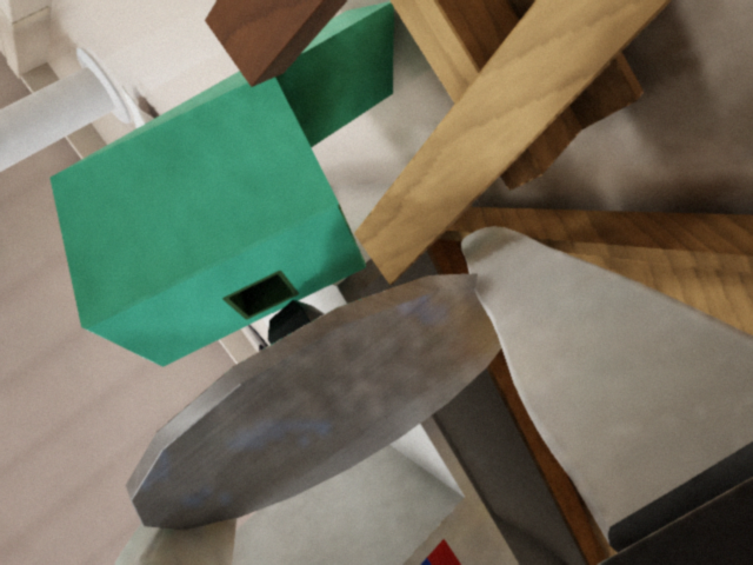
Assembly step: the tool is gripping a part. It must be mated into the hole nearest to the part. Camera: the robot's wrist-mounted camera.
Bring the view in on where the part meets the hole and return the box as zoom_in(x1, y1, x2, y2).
zoom_in(170, 240, 400, 470)
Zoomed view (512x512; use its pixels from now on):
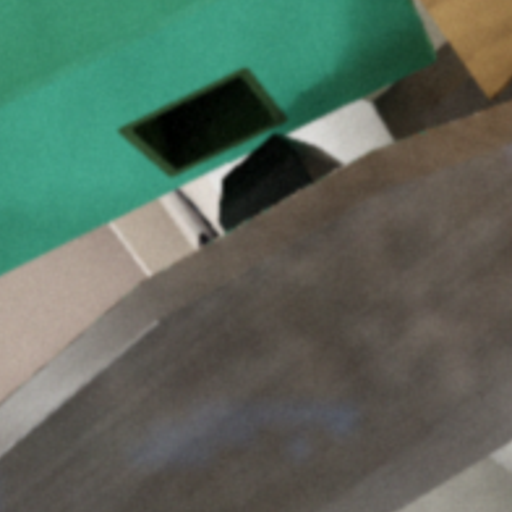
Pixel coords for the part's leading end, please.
(269, 160)
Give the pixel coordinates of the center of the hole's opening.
(207, 125)
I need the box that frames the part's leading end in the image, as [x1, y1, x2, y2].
[211, 125, 324, 193]
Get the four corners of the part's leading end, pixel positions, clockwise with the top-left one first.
(211, 180), (274, 125), (324, 142), (264, 193)
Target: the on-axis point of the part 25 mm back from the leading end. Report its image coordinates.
(391, 390)
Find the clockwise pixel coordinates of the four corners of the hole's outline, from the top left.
(130, 129), (240, 75), (277, 121), (176, 170)
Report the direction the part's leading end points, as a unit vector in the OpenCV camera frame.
[-0.49, -0.75, 0.44]
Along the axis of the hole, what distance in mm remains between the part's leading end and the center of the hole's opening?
3 mm
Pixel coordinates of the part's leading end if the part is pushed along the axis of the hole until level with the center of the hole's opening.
(257, 132)
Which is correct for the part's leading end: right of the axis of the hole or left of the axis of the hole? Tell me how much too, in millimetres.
Right, 4 mm
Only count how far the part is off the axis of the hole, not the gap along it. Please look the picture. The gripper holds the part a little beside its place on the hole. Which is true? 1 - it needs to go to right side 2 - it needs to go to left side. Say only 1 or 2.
2
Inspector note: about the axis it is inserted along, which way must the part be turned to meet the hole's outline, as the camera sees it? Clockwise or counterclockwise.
clockwise
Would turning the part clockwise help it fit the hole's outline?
Yes.
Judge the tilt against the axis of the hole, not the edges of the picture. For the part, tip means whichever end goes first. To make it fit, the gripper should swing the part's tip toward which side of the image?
Right
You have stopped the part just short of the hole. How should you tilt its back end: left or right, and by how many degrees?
Left, 5°
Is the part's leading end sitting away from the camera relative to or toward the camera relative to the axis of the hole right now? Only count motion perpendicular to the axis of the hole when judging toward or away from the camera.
Away
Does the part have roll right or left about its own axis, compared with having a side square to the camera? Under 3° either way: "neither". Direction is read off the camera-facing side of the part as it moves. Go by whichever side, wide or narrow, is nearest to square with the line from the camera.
Left
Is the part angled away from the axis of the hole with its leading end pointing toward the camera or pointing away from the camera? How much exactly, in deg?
Away, 2°
